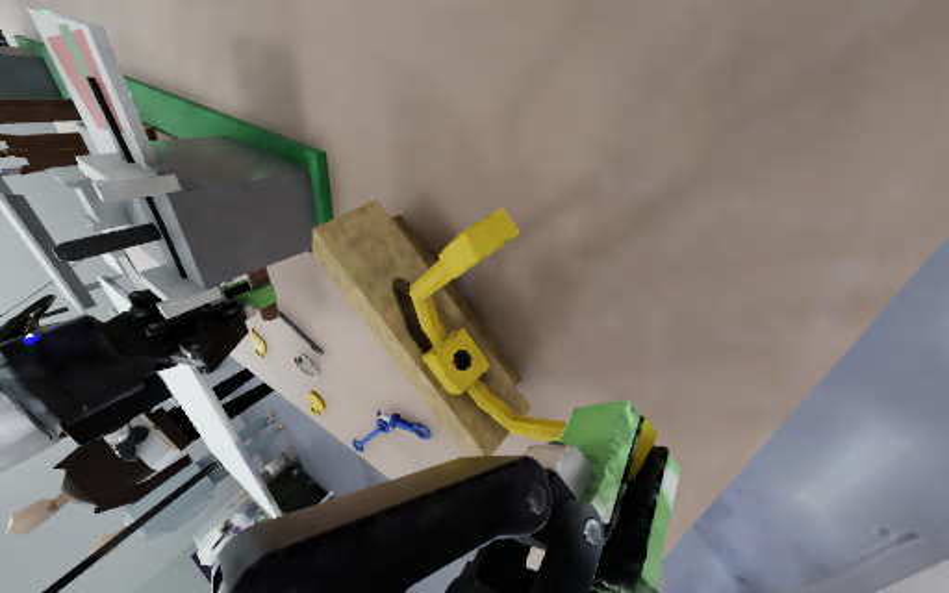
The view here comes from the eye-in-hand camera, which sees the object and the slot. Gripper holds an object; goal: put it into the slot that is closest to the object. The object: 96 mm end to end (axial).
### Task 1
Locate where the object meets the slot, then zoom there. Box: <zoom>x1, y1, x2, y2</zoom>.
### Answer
<zoom>400, 190, 710, 500</zoom>
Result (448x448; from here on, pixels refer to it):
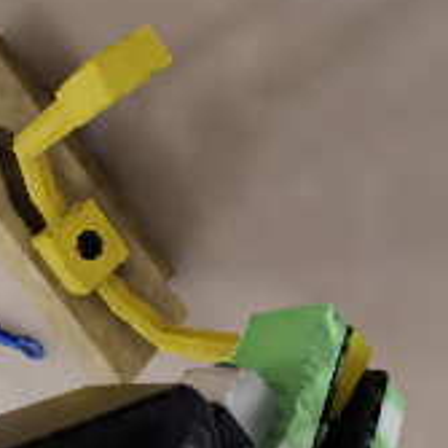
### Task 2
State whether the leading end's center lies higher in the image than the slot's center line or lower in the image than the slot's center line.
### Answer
lower
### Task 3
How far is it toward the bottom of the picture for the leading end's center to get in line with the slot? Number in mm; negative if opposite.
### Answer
-15
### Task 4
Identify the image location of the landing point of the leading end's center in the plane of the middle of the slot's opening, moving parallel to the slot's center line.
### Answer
[71, 248]
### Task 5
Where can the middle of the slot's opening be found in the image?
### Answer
[56, 213]
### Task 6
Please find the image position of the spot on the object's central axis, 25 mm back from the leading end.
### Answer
[100, 243]
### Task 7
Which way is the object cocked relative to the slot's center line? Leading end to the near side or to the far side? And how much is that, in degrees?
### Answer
0 degrees
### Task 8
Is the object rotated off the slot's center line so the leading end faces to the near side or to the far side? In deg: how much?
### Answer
0 degrees
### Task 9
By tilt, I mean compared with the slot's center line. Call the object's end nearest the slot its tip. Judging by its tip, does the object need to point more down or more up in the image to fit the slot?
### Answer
down
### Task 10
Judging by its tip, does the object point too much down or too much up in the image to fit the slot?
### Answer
up
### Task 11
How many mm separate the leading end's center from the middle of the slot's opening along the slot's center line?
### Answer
Unclear from this far: probably 0 to 18 mm. A closer look would help.
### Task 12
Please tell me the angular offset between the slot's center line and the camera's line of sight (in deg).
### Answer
22
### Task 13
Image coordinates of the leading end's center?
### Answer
[72, 248]
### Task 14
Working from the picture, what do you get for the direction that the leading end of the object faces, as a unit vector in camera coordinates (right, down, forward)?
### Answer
[-0.45, 0.24, 0.86]
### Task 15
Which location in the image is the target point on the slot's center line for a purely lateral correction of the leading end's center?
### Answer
[57, 212]
